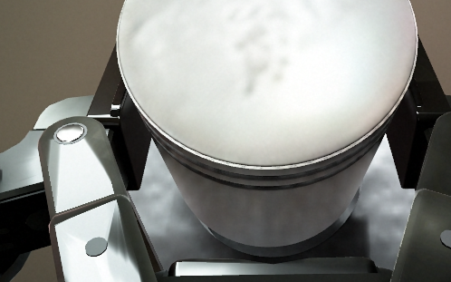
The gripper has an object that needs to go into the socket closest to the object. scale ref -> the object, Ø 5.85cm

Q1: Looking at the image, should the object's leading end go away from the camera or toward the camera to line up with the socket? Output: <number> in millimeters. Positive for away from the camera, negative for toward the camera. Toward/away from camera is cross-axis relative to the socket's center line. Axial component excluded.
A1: -0.2
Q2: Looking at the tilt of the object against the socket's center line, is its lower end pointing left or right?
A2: left
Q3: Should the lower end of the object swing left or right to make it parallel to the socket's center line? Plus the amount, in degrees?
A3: right, 5.3 degrees
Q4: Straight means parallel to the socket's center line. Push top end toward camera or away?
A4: toward
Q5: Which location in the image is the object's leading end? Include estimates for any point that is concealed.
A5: (268,150)
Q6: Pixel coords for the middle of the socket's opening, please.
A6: (272,163)
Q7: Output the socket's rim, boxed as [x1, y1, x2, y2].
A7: [183, 81, 363, 256]
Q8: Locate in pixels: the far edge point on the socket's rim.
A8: (251,84)
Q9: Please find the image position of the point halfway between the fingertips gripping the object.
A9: (266,46)
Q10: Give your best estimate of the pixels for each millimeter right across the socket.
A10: 3.0
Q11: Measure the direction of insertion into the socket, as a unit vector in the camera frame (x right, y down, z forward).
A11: [0.08, 0.39, 0.92]
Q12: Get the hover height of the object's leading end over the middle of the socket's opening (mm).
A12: 13.4 mm
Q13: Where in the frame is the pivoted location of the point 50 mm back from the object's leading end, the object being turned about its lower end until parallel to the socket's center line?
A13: (249,81)
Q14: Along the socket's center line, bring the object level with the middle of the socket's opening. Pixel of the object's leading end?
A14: (271,163)
